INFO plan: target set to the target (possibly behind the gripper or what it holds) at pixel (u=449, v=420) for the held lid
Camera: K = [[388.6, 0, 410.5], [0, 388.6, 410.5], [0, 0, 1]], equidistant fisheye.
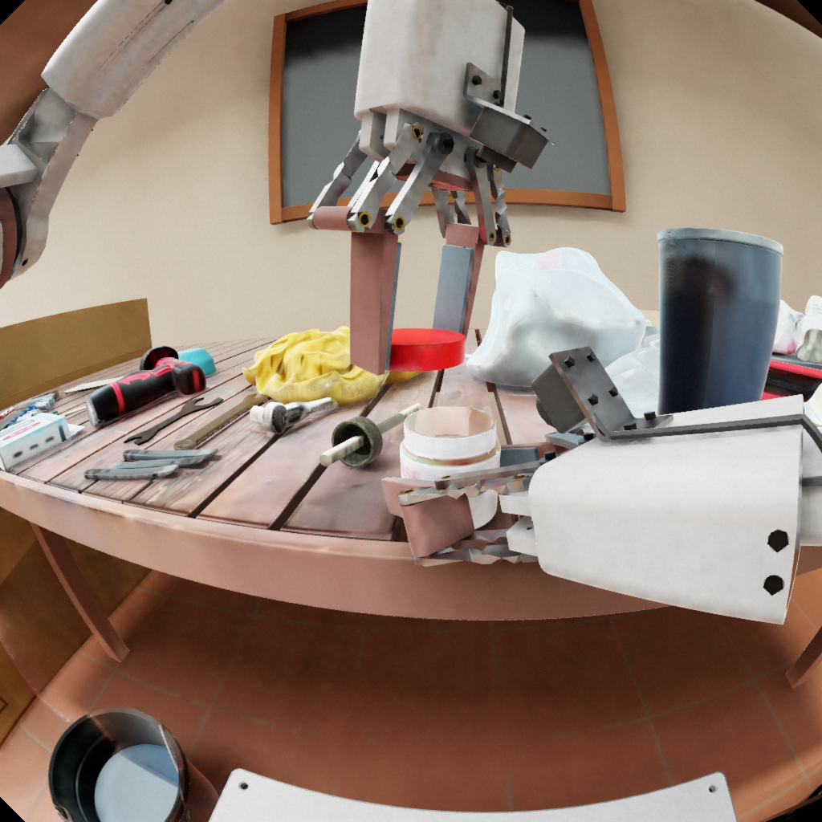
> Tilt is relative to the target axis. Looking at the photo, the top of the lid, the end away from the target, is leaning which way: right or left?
right
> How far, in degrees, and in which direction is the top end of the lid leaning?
2° to the right
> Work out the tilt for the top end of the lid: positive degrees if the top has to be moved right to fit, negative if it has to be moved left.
-2°
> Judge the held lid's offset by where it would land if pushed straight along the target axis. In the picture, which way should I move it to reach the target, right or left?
right
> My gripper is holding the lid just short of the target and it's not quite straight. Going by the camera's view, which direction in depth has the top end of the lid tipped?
Toward the camera
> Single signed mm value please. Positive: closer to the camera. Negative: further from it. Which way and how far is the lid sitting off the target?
-2.8
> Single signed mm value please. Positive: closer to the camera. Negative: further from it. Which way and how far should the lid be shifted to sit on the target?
2.8
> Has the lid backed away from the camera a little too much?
Yes
